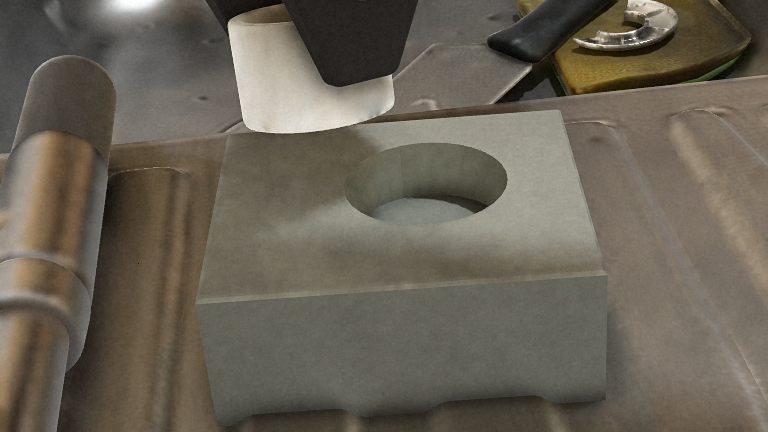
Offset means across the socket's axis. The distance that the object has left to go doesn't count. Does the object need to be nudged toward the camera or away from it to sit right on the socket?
Toward it

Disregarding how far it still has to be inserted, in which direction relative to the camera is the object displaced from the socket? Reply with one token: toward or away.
away

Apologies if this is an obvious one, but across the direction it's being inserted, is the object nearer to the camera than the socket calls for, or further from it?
further

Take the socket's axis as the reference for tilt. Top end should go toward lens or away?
toward

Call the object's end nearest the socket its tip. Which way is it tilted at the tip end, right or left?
right

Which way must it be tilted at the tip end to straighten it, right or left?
left

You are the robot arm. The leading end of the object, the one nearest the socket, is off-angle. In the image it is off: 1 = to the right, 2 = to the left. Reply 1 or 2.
1

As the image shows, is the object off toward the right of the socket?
No
